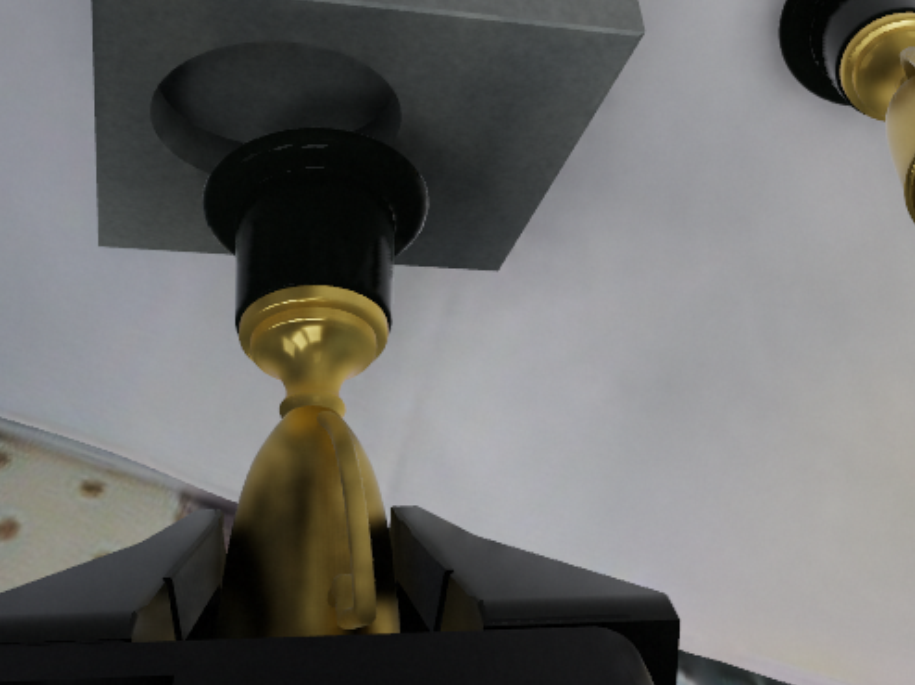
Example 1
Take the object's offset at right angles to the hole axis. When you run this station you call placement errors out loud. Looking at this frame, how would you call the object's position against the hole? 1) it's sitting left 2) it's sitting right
2
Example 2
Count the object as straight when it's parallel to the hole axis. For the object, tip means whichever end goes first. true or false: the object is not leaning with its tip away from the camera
false
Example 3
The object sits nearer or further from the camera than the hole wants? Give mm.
Further, 14.2 mm.
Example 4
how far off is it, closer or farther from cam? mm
farther, 14.2 mm
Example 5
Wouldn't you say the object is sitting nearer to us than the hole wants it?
No
